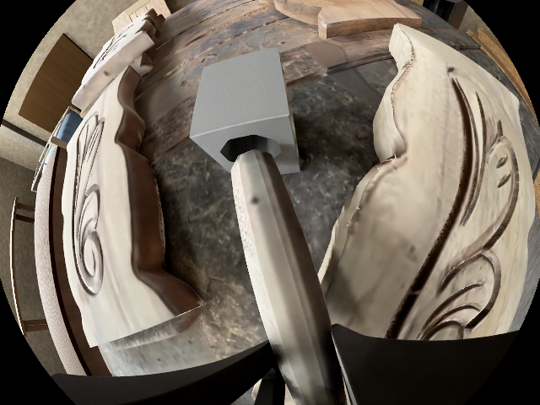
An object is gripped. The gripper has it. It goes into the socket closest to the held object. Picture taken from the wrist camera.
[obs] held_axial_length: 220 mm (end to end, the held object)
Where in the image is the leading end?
(252, 162)

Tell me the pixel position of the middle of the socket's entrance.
(251, 151)

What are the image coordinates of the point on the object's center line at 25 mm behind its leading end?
(263, 203)

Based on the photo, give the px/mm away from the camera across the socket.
0.9

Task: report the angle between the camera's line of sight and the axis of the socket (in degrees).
61°

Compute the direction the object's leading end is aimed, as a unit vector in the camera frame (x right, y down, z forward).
[-0.26, -0.85, 0.46]

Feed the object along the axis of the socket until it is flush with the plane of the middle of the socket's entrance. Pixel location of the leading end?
(252, 153)

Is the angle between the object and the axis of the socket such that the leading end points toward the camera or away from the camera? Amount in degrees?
Away, 15°

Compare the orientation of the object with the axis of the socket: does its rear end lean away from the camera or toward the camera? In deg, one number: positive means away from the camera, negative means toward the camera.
-15

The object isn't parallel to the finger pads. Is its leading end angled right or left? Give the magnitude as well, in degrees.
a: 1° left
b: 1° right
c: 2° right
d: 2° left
d

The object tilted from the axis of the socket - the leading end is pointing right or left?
Left
